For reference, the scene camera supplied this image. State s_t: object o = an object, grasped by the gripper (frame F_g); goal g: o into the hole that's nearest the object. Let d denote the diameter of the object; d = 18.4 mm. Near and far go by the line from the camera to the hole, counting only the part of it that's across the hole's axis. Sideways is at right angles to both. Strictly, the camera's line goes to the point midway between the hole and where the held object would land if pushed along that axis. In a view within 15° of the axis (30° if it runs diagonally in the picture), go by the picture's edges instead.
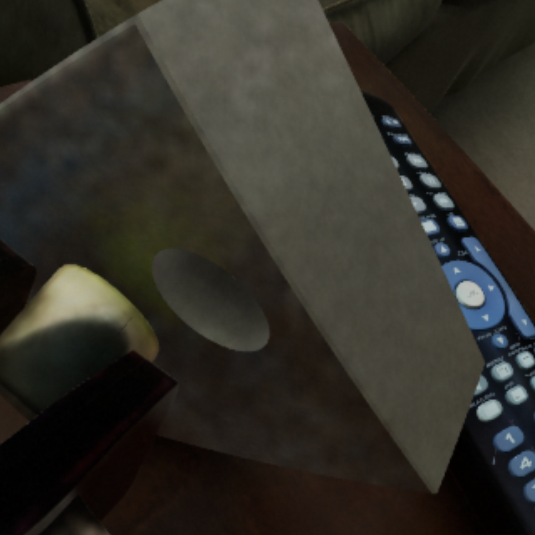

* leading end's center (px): (111, 307)
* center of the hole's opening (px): (208, 303)
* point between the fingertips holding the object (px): (60, 367)
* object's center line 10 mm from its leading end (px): (68, 360)
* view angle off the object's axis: 72°
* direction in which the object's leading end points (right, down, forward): [0.39, -0.64, 0.66]
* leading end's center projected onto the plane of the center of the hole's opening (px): (139, 276)
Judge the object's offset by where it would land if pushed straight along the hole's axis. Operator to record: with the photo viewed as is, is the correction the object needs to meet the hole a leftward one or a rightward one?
Rightward
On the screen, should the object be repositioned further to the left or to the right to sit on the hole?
It should be repositioned further to the right.
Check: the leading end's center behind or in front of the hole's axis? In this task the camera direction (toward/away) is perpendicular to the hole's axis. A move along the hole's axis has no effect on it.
behind
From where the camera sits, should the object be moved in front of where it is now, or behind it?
in front
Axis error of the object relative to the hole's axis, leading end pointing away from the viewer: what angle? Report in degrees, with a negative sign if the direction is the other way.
-4
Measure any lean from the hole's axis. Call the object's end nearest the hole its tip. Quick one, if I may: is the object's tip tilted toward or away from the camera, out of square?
Toward
